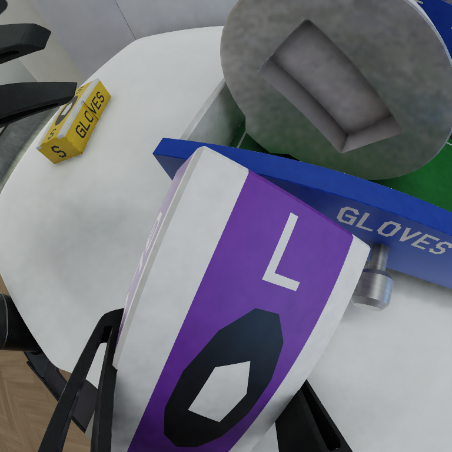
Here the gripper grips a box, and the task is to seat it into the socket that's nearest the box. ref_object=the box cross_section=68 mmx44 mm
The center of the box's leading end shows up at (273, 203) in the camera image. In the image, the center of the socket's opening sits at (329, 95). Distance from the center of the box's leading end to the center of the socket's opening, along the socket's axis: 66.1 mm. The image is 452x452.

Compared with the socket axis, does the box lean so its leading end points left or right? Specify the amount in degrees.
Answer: Left, 6°
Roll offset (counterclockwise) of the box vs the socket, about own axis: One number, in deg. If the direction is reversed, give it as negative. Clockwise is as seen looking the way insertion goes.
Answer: -1
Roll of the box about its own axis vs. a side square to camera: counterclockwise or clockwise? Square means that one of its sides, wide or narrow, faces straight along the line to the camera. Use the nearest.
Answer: Clockwise
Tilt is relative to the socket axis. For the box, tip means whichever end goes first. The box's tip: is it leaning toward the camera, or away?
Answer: toward
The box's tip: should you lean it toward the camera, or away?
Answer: away
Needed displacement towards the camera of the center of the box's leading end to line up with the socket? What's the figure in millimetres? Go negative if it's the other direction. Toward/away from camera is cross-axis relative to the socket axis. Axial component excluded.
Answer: +4.0
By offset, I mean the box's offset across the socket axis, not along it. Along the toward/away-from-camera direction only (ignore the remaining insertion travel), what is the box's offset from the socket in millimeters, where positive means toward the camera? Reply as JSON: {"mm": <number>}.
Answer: {"mm": -4.0}
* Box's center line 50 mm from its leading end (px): (217, 328)
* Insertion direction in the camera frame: [0.51, -0.83, 0.23]
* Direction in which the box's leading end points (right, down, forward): [0.40, -0.92, 0.03]
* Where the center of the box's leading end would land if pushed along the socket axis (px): (326, 101)
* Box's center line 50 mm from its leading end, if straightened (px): (199, 330)
